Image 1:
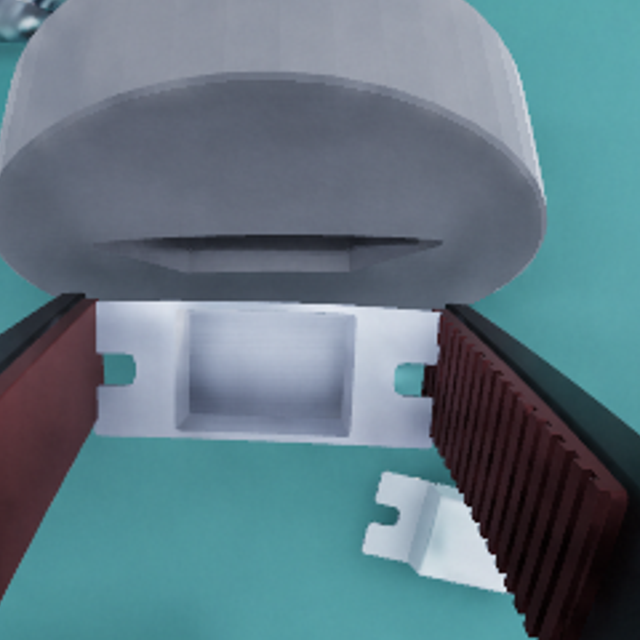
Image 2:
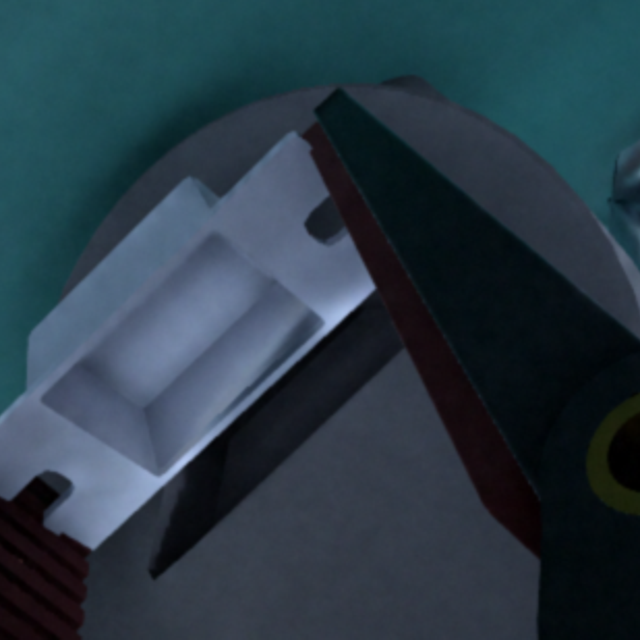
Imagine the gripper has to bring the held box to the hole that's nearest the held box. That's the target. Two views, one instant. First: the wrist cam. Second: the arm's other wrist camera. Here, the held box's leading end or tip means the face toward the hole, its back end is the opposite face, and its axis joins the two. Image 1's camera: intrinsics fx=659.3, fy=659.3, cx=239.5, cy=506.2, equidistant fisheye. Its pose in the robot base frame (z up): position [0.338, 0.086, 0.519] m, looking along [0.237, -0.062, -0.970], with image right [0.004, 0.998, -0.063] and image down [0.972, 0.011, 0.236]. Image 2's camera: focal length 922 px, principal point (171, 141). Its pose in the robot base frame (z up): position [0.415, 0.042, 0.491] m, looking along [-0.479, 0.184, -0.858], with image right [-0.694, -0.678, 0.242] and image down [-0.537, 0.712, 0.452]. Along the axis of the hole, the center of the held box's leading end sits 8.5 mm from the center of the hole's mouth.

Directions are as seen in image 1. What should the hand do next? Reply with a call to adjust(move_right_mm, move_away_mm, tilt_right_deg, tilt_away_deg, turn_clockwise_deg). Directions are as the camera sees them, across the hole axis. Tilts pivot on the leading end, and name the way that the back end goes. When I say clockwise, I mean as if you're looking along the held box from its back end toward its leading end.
adjust(-0.1, -1.8, 1, -25, 0)
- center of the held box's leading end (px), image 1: (267, 300)
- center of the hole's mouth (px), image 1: (266, 254)
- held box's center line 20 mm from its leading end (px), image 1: (264, 406)
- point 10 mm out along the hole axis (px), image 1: (266, 304)
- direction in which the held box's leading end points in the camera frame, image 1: [0.02, -0.93, -0.37]
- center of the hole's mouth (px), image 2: (274, 397)
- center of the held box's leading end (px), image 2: (237, 376)
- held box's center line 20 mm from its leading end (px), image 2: (134, 296)
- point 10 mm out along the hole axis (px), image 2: (237, 384)
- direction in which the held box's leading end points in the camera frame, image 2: [0.70, 0.62, 0.36]
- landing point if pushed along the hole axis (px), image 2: (268, 388)
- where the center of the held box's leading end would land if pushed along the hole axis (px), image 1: (267, 258)
